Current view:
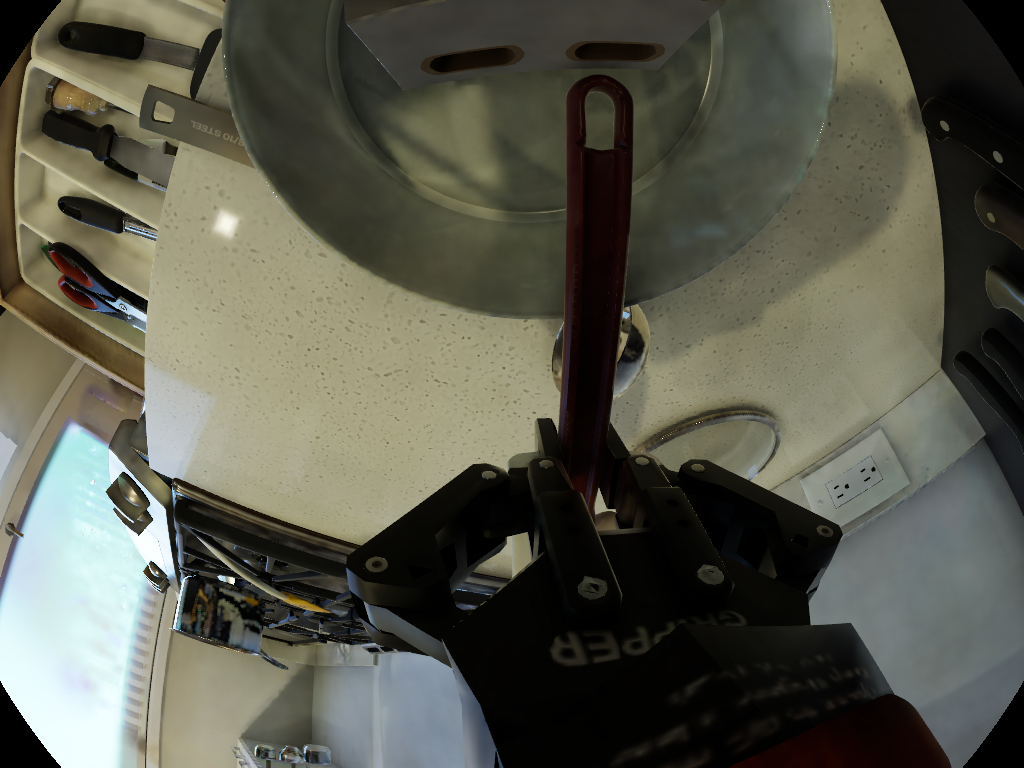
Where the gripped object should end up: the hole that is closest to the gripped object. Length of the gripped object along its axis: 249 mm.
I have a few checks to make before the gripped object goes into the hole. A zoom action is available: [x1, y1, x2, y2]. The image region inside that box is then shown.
[400, 20, 730, 350]
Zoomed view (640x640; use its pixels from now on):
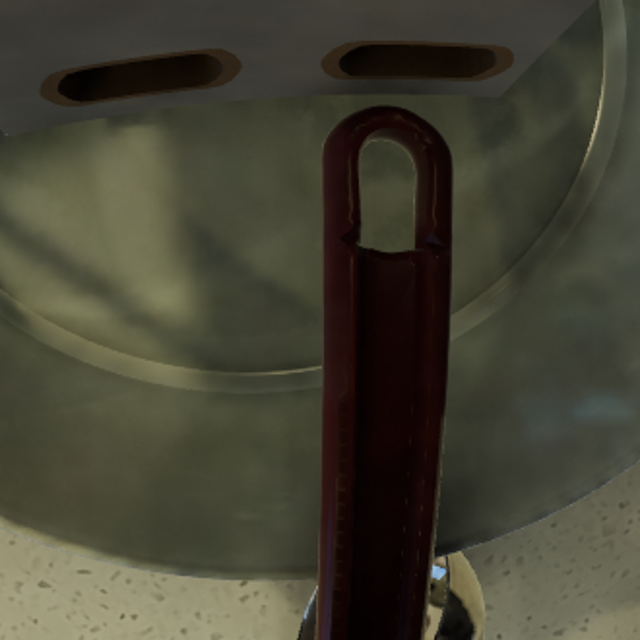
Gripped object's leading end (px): (387,106)
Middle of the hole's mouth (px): (418,61)
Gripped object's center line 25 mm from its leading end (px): (387,256)
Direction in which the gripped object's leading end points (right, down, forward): [0.00, -0.90, -0.43]
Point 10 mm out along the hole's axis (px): (429,122)
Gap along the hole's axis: 3.0 mm
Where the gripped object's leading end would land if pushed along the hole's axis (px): (384,90)
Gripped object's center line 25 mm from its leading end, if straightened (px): (408,255)
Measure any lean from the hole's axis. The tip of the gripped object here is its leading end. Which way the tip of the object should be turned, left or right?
It should be turned to the left.
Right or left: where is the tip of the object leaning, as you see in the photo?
right
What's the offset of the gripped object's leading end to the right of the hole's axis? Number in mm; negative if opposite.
-5.7
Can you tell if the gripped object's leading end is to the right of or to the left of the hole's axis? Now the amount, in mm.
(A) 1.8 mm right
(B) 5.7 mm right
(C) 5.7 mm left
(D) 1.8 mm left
C
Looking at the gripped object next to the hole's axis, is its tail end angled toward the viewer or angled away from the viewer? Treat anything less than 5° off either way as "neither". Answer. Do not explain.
neither
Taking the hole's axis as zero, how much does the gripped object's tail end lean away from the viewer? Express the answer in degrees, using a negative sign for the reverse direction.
3
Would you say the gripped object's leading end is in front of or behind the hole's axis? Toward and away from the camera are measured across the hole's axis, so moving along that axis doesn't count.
Behind
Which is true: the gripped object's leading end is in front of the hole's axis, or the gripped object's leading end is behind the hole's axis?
Behind
